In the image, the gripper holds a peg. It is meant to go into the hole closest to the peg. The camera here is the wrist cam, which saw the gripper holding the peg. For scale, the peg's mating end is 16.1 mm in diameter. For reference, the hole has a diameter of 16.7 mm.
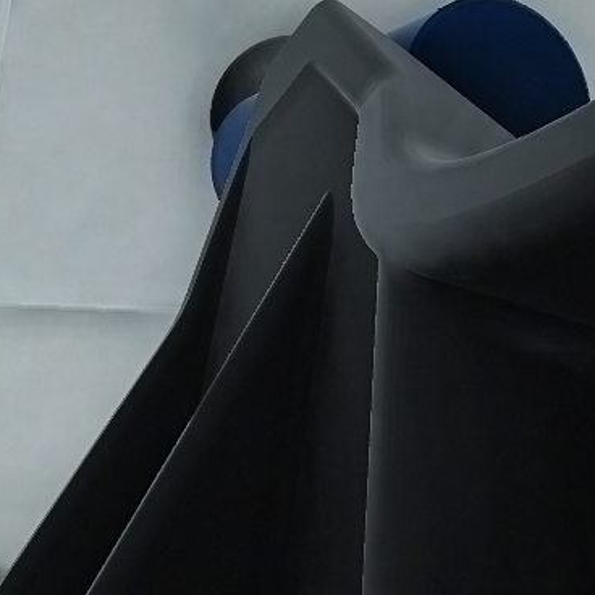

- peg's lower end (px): (280, 167)
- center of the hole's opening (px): (285, 110)
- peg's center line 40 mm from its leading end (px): (446, 113)
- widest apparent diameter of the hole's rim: 155 px
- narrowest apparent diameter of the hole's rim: 137 px
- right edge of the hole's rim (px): (357, 102)
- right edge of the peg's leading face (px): (349, 159)
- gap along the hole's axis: 4.4 mm
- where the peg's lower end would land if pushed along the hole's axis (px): (268, 151)

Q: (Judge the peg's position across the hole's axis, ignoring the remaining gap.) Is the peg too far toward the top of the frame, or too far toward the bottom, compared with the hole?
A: Too far toward the bottom

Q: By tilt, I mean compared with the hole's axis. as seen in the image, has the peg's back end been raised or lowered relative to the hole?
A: it's been raised.

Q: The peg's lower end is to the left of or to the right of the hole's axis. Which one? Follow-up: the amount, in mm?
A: left, 1.9 mm

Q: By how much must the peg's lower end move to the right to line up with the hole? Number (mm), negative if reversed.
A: 1.9
